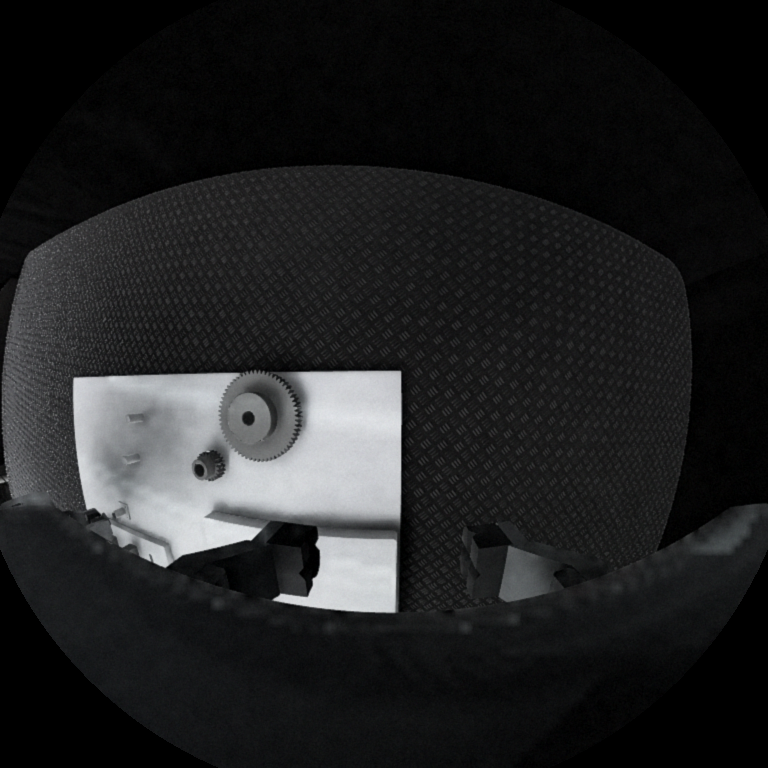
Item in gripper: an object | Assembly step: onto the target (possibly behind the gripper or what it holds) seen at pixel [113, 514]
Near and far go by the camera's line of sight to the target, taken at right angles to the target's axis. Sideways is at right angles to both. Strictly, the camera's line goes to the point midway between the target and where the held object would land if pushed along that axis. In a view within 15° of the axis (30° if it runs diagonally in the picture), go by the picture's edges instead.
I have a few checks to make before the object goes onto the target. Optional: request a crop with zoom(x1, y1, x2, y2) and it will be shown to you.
zoom(50, 480, 150, 580)
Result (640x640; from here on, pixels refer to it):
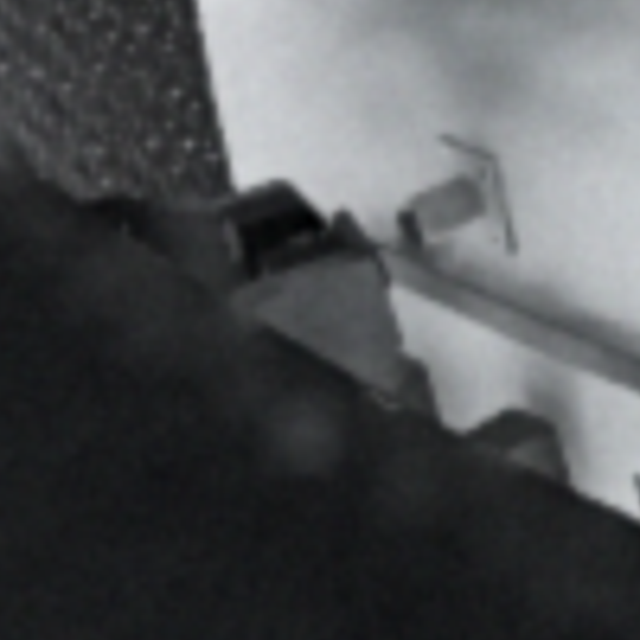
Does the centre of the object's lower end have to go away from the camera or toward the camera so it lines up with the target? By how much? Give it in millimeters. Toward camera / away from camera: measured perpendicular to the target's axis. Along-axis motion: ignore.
Can't tell exactly from this view: probably between 1 mm toward and 10 mm away. I'd look again from closer, or from another side.
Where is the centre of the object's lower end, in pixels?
[367, 248]
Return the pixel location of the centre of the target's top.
[408, 223]
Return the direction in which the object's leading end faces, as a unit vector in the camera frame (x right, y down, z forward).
[0.26, -0.22, 0.94]
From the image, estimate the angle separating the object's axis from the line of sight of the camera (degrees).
81
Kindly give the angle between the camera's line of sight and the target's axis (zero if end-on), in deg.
61
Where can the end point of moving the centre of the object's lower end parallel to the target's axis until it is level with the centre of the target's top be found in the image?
[415, 227]
